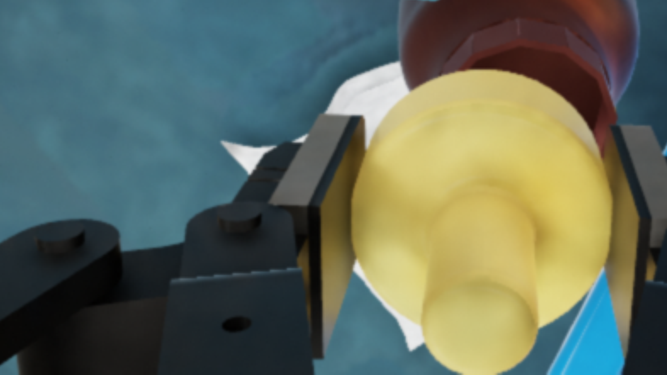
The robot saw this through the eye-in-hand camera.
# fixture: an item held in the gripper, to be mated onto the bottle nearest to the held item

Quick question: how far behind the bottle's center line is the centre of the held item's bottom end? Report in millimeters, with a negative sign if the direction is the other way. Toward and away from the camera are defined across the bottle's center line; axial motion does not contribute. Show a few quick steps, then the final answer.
Leading end at [483, 183], bottle at [525, 123]
Gap along the axis ≈ 21.8 mm
Pushed straight on, it lands at [483, 124]
Its miss has a component of 1.2 px toward the viewer
Scale that way ≈ 4.72 px/mm
Offset = 1.2 / 4.72 = 0.3 mm
Answer: -0.3
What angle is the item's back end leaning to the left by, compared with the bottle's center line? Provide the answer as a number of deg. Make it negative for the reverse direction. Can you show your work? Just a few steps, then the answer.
Leading end at [483, 183]
30 mm back along its center line: [481, 272]
If it were straight, that would be at [483, 294]
The difference has a component of 0.6 px to the left
At about 7.22 px/mm, that's 0.6 / 7.22 = 0.1 mm
Its back end leans asin(0.1 / 30) = 0° that way
Answer: 0
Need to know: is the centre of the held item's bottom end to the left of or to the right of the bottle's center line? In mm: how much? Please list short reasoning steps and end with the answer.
Leading end at [483, 183], bottle at [525, 123]
Gap along the axis ≈ 21.8 mm
Pushed straight on, it lands at [483, 124]
Its miss has a component of 42.3 px to the left
Scale that way ≈ 5.3 px/mm
Offset = 42.3 / 5.3 = 8.0 mm
Answer: 8.0 mm left
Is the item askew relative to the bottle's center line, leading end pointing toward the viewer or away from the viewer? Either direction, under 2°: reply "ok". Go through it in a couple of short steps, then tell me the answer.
Leading end at [483, 183]
30 mm back along its center line: [481, 272]
If it were straight, that would be at [483, 294]
The difference has a component of 21.5 px toward the viewer
At about 5.94 px/mm, that's 21.5 / 5.94 = 3.6 mm
Its back end leans asin(3.6 / 30) = 7° that way, so its leading end points away from the viewer
Answer: away
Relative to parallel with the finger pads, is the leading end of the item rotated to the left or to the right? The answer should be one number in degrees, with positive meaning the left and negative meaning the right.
1
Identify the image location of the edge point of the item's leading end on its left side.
[362, 188]
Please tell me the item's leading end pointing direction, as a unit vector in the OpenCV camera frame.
[-0.03, -0.29, 0.96]
